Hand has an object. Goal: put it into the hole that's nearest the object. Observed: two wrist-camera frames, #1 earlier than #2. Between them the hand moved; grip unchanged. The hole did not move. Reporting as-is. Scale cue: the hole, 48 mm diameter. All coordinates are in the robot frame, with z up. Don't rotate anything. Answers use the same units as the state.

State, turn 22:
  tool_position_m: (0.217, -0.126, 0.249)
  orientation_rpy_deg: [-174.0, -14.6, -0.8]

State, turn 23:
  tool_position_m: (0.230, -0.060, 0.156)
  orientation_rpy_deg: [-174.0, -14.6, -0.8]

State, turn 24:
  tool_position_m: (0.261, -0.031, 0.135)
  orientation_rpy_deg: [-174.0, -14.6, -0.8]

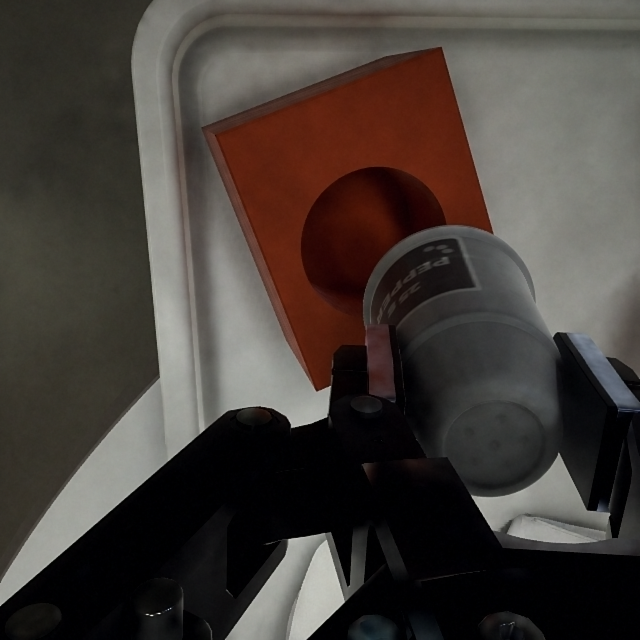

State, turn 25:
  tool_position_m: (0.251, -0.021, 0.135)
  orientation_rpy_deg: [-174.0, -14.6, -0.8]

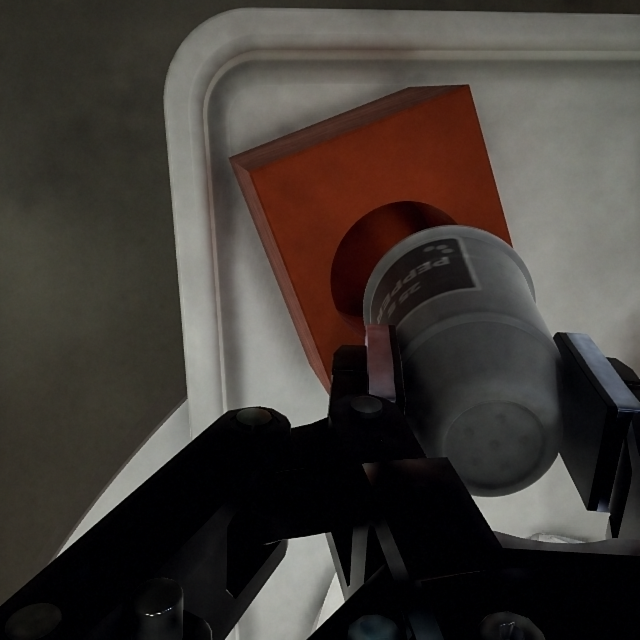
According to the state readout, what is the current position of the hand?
(0.251, -0.021, 0.135)
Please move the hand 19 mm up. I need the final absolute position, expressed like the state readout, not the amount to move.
(0.251, -0.021, 0.154)
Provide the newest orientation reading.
[-174.0, -14.6, -0.8]
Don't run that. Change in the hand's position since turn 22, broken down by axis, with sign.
(0.034, 0.105, -0.114)
